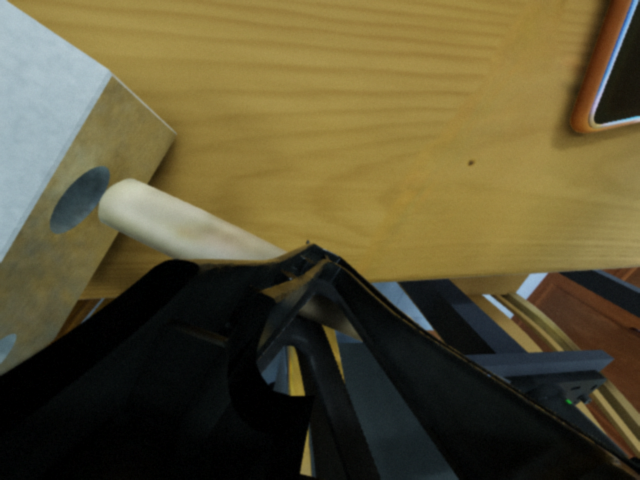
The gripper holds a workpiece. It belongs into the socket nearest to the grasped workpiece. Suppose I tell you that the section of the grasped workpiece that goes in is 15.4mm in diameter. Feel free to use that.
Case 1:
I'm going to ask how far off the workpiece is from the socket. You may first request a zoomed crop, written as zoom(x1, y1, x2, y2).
zoom(0, 20, 270, 290)
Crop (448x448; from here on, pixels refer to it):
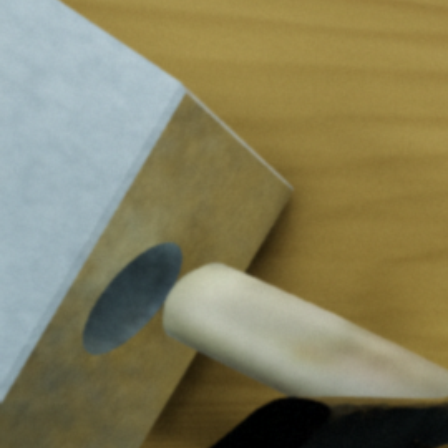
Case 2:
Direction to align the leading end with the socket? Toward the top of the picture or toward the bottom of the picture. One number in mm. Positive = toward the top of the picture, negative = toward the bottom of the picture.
-3.4
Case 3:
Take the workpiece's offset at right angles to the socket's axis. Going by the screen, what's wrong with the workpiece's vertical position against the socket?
It's high
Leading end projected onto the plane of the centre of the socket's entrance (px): (157, 281)
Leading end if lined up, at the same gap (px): (169, 311)
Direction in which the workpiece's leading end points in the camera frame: [-0.85, -0.46, -0.24]
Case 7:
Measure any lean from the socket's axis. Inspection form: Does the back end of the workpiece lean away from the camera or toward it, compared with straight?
The back end leans 12.1° toward the camera.
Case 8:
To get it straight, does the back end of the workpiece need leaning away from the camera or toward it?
Away from the camera
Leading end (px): (187, 294)
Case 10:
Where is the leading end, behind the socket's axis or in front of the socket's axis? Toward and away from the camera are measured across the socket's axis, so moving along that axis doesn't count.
Behind
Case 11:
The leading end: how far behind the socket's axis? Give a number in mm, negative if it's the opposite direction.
2.0
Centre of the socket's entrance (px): (138, 297)
